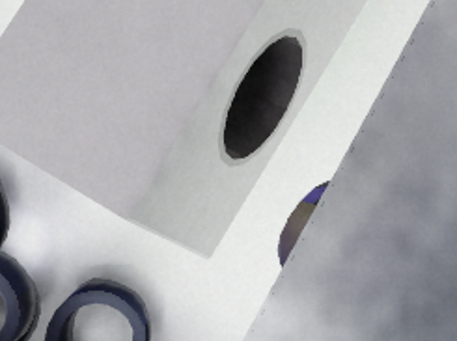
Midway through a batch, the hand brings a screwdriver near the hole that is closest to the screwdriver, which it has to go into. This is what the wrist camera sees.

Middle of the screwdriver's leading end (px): (308, 222)
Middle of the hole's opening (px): (264, 99)
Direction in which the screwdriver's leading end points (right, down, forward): [-0.80, -0.48, 0.35]
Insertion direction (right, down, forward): [-0.85, -0.47, 0.24]
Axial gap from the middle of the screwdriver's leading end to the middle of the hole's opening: 22 mm
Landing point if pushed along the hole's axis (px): (218, 170)
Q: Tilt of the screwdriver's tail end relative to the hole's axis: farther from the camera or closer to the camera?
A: Closer
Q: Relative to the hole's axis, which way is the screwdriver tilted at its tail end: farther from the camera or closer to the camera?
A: Closer
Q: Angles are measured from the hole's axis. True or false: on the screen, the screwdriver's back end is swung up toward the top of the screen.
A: False
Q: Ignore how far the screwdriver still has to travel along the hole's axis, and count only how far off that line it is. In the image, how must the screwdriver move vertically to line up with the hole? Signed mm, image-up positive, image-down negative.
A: +17 mm
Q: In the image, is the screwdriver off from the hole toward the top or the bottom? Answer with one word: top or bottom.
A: bottom
